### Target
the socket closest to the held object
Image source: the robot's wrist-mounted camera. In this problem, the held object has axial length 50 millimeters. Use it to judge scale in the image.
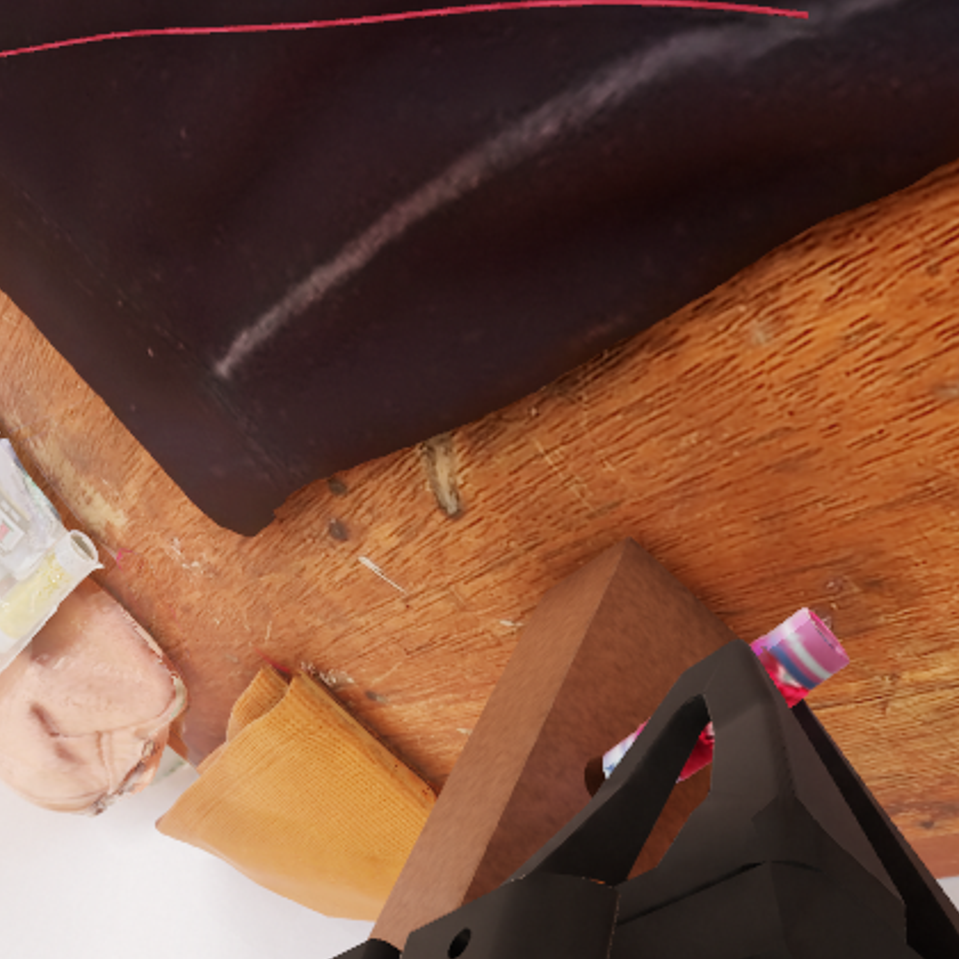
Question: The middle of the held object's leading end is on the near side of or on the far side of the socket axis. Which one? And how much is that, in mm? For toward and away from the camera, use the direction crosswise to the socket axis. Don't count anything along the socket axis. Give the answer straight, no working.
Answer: Near side, 0.6 mm
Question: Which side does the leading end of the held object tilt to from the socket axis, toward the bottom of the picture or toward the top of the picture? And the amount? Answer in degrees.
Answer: Down, 13°
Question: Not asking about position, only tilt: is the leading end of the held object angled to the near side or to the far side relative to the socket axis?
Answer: Near side
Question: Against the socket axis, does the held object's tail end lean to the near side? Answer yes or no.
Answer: No
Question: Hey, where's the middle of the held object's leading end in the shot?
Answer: [624, 779]
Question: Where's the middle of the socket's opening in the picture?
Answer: [614, 786]
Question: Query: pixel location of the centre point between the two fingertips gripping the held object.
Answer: [743, 684]
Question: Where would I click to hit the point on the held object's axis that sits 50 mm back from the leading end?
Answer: [828, 633]
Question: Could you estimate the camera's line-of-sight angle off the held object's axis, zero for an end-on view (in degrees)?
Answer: 60°
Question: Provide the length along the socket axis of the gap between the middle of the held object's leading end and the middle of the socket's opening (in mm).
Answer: 4.1 mm
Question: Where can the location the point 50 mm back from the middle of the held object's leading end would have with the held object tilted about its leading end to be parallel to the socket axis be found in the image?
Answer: [826, 703]
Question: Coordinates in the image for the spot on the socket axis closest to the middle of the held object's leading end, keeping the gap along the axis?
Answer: [627, 781]
